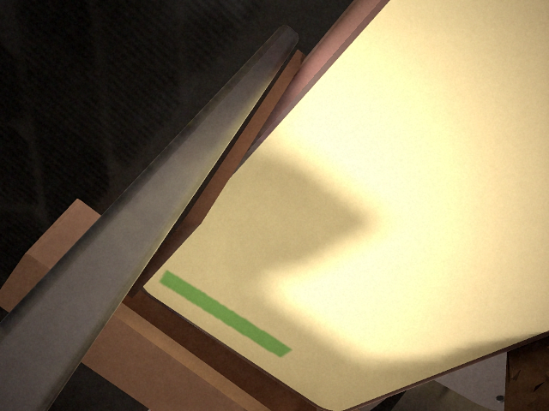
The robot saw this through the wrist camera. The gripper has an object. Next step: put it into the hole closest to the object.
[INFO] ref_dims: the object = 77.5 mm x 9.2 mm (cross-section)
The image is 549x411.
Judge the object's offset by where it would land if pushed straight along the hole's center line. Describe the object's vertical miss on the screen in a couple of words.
Too far down
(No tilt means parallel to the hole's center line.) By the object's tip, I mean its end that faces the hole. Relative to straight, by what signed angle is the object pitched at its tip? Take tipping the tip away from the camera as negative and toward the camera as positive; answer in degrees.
-8.1°
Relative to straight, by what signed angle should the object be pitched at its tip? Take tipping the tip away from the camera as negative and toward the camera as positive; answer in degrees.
+8.1°
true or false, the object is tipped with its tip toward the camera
false
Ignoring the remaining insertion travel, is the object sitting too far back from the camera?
Yes.
